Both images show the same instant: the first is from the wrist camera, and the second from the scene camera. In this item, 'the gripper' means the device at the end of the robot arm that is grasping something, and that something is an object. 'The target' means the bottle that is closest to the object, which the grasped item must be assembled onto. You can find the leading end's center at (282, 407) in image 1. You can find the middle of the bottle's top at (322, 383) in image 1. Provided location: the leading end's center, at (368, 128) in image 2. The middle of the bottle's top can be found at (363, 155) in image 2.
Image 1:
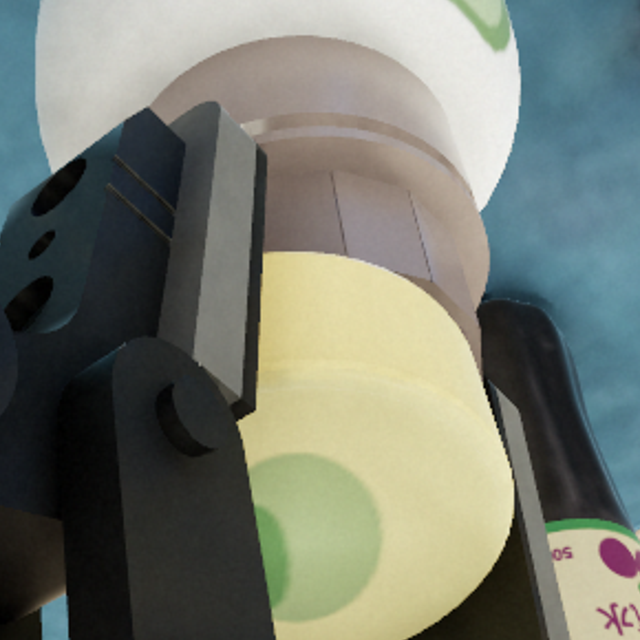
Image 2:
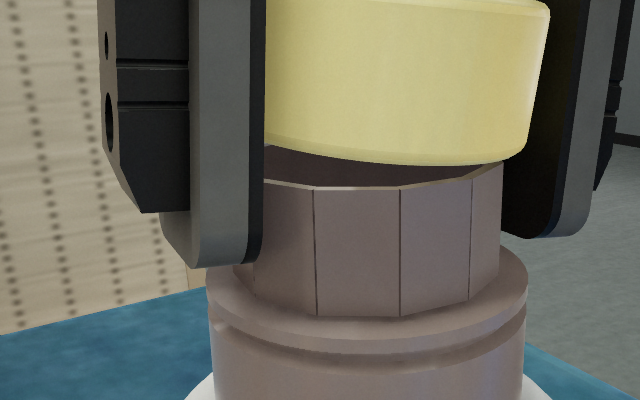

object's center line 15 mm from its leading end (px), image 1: (295, 518)
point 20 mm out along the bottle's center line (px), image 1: (346, 547)
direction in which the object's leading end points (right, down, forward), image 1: [-0.13, -0.61, 0.79]
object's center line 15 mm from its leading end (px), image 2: (381, 11)
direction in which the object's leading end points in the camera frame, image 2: [-0.09, 0.95, 0.30]
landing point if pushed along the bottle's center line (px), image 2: (368, 148)
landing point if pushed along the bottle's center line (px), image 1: (280, 388)
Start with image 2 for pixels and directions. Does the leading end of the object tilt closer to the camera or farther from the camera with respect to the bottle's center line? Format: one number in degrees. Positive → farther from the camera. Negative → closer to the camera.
1
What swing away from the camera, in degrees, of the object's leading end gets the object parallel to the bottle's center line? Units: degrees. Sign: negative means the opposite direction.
-1
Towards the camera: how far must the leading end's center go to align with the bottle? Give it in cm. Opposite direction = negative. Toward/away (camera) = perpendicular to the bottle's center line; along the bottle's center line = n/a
0.4
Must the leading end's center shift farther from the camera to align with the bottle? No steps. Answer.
no
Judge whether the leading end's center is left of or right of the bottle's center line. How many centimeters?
right, 0.1 cm
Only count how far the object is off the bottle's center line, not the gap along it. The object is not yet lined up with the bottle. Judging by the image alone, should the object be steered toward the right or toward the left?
Toward the left
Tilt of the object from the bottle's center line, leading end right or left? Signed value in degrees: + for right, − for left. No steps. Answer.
-7
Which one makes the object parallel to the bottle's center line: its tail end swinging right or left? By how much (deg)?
left, 7°
